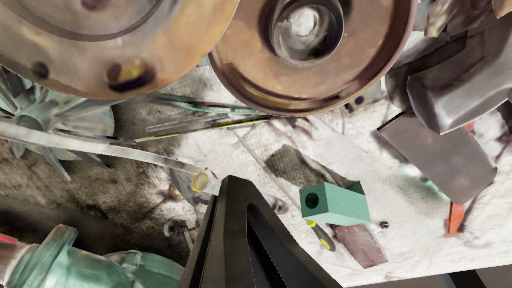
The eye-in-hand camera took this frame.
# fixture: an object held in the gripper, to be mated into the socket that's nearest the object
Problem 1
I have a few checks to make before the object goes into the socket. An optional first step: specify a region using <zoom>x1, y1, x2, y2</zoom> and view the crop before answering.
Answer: <zoom>250, 170, 360, 280</zoom>
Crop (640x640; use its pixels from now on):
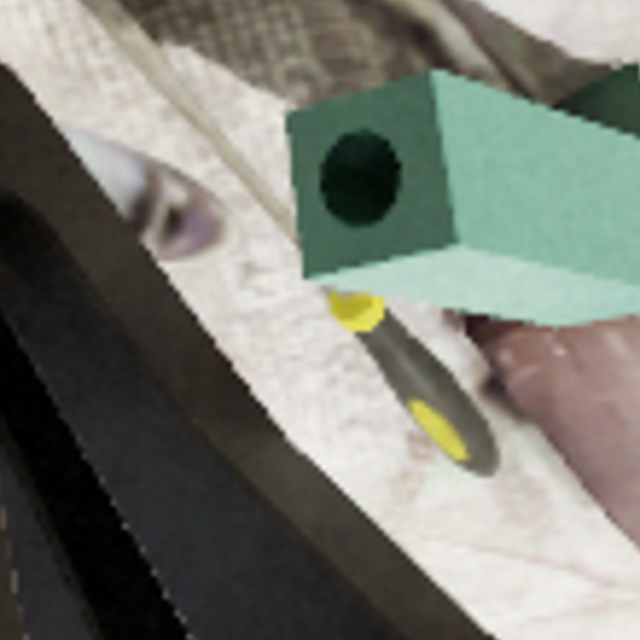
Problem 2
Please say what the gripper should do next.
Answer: Tilt the object's back end 4° toward the bottom of the picture and 6° toward the viewer, pivoting on its leading end. Shift the object 8.0 mm toward the top of the picture and 12.1 mm away from the viewer. Then push it straight in.
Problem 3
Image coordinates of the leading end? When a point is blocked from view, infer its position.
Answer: [224, 233]
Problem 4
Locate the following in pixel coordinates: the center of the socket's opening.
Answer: [359, 178]
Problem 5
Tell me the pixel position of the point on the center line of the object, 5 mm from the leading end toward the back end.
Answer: [184, 221]
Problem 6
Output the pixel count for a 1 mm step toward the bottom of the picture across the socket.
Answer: 9.4
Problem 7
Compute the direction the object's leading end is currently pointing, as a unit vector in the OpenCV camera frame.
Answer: [0.76, 0.34, 0.56]
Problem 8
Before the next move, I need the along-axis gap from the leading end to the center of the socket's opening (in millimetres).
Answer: 34.9 mm
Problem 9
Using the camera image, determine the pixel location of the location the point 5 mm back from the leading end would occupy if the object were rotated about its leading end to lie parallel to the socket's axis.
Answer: [187, 226]
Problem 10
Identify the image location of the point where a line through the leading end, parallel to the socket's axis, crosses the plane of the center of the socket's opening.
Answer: [441, 276]
